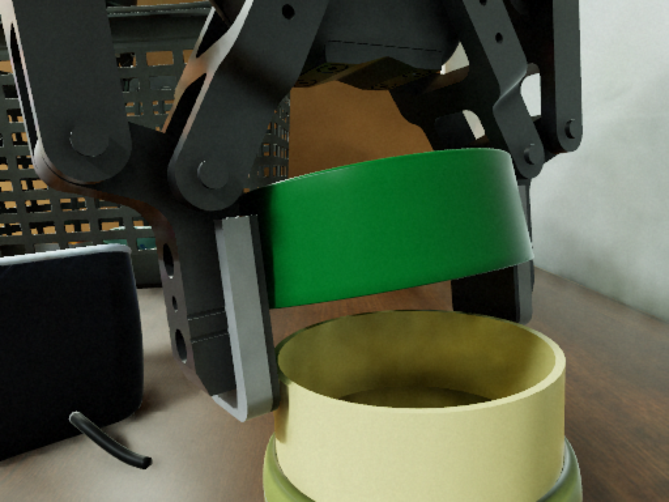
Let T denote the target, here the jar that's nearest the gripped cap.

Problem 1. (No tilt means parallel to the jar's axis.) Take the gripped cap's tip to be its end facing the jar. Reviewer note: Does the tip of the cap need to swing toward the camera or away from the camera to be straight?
The tip needs to swing 9° away from the camera.

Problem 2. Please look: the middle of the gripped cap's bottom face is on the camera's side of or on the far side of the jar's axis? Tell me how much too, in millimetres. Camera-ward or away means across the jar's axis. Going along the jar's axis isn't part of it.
far side, 9.7 mm

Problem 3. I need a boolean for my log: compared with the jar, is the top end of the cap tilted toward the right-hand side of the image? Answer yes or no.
no
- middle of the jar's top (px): [411, 347]
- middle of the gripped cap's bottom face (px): [379, 282]
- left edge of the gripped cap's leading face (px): [239, 306]
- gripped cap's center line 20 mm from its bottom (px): [364, 198]
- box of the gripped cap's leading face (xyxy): [233, 256, 533, 311]
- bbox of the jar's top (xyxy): [268, 309, 565, 412]
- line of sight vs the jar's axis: 70°
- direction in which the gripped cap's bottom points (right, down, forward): [0.18, 0.98, -0.02]
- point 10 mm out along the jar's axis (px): [410, 302]
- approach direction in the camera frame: [0.05, 0.99, 0.15]
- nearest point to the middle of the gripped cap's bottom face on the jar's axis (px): [409, 291]
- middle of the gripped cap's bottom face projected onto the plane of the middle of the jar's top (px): [382, 333]
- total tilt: 12°
